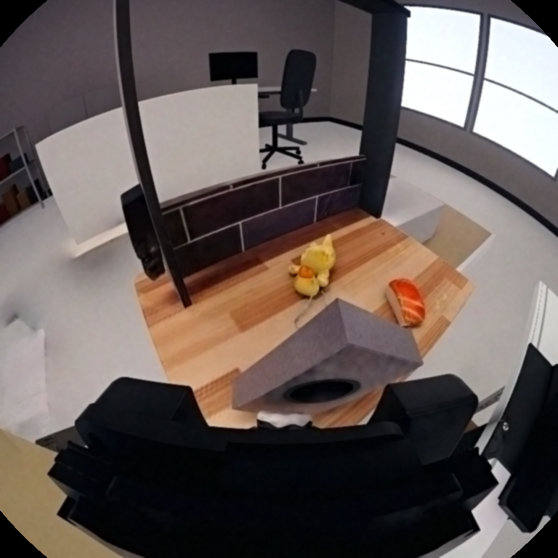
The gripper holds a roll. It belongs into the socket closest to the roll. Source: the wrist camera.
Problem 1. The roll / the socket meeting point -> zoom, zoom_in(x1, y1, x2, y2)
zoom_in(150, 270, 370, 490)
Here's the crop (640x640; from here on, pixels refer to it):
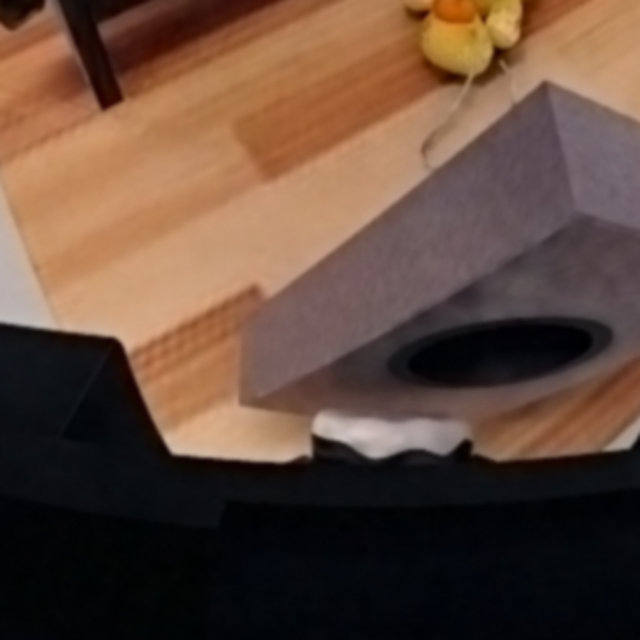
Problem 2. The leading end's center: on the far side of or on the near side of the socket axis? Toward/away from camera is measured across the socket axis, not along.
Far side
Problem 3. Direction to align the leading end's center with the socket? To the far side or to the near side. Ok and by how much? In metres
Near side, 0.0111 m
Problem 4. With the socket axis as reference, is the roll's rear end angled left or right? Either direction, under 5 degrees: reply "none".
Left
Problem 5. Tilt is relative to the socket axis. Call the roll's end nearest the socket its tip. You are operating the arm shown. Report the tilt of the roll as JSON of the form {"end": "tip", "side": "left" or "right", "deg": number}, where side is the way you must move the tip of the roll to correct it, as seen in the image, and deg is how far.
{"end": "tip", "side": "left", "deg": 7}
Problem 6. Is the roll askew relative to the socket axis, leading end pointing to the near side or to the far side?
Near side
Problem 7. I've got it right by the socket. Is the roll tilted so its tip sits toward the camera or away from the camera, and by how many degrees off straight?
Tip toward the camera, 15°
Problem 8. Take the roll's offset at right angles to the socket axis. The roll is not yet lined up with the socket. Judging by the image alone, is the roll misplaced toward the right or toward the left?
Toward the left
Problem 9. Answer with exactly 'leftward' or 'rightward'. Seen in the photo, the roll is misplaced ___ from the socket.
leftward
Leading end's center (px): [391, 411]
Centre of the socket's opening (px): [500, 357]
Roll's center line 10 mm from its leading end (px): [390, 456]
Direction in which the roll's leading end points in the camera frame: [0.04, -0.88, 0.47]
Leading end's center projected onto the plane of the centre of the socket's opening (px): [390, 383]
